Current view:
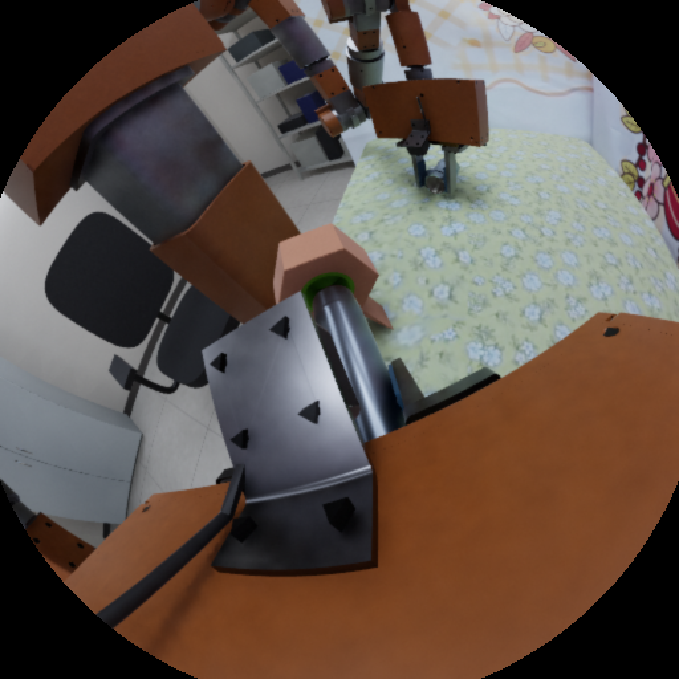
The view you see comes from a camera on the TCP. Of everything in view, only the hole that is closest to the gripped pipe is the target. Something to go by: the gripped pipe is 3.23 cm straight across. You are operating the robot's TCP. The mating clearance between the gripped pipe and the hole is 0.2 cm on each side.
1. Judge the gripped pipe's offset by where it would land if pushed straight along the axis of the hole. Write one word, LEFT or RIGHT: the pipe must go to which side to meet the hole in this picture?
LEFT
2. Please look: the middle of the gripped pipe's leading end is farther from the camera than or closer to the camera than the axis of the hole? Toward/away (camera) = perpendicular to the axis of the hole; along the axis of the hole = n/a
Closer
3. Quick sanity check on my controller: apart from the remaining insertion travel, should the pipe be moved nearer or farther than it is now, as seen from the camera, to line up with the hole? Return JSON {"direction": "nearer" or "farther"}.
{"direction": "farther"}
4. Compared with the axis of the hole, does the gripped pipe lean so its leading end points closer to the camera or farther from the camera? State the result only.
Farther
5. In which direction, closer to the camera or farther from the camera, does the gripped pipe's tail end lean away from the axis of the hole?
Closer
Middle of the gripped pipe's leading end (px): (332, 300)
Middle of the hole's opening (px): (327, 293)
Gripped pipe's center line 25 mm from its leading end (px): (341, 326)
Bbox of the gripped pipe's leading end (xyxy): [312, 284, 351, 314]
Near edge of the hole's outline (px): (322, 277)
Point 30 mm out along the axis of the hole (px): (338, 323)
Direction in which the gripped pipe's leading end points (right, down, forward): [-0.27, -0.78, 0.56]
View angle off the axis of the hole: 47.1°
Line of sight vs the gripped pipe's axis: 46.7°
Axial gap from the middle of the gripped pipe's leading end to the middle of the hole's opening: 13 mm
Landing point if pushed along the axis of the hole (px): (327, 287)
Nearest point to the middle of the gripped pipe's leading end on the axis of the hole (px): (332, 306)
